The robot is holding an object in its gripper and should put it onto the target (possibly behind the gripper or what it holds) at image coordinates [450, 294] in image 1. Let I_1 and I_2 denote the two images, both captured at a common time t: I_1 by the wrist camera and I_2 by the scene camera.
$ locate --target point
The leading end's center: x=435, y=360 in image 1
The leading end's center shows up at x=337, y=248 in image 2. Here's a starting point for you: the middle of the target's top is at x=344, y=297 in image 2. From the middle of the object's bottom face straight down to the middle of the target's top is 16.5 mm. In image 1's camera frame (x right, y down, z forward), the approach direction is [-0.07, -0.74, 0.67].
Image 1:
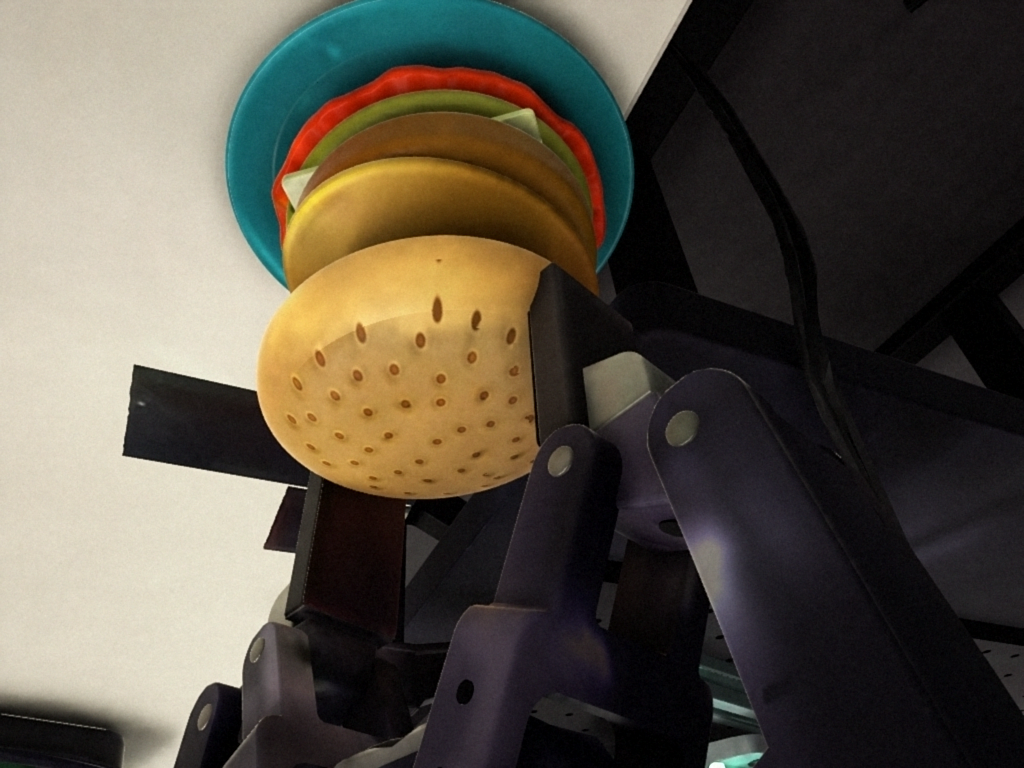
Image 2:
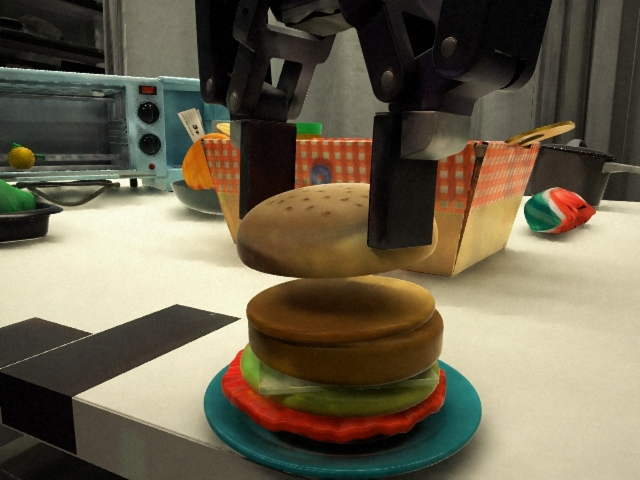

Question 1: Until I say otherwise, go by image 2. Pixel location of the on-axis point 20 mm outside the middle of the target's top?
x=345, y=241
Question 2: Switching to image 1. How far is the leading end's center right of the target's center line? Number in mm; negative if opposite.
-3
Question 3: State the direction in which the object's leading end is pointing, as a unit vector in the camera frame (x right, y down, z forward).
[-0.14, -0.78, 0.61]
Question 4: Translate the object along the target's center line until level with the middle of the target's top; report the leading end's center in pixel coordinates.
x=434, y=306
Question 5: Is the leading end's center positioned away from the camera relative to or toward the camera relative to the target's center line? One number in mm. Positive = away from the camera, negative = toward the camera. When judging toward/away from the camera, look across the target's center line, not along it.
+3
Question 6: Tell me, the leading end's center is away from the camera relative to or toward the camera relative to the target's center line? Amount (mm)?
Away, 3 mm
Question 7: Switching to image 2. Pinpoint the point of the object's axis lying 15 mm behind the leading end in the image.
x=334, y=206
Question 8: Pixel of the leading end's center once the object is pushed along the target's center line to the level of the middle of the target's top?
x=336, y=294
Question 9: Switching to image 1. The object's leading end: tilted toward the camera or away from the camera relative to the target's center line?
Toward
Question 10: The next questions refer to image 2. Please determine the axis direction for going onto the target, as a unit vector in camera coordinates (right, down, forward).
[-0.01, 0.98, 0.19]
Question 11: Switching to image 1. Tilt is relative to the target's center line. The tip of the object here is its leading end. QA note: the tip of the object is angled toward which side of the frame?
Left
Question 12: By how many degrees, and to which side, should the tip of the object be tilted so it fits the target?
4° to the right
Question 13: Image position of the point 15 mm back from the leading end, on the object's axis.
x=441, y=419
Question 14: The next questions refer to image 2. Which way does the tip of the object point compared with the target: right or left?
Right
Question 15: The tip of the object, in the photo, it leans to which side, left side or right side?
right
